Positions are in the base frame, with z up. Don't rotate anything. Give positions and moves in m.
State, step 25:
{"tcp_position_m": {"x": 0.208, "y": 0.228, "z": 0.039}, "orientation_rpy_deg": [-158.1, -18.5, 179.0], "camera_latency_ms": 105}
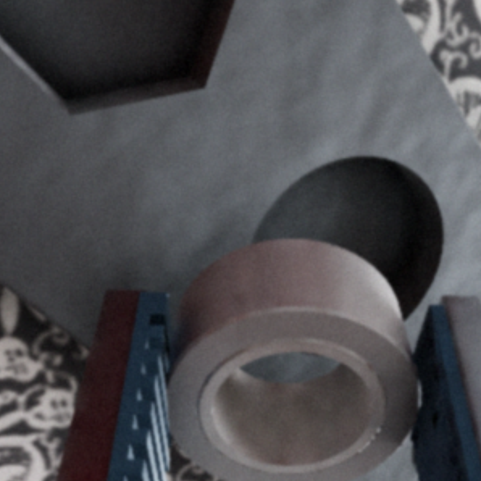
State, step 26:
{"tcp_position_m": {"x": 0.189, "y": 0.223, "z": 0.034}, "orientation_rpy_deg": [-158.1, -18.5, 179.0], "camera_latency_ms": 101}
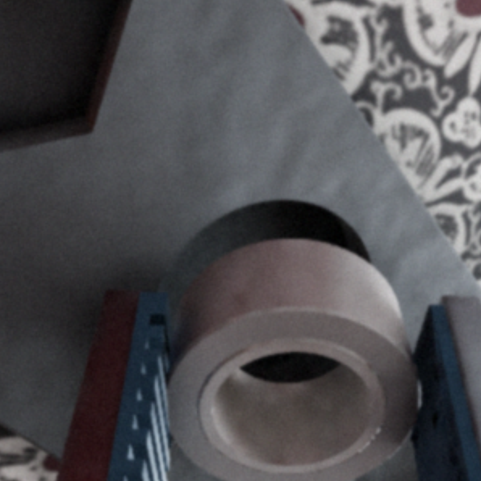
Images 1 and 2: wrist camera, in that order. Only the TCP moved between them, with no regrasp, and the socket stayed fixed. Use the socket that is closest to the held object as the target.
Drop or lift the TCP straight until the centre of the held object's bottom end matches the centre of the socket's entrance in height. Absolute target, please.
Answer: {"x": 0.189, "y": 0.223, "z": 0.026}
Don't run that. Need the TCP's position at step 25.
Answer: {"x": 0.208, "y": 0.228, "z": 0.039}
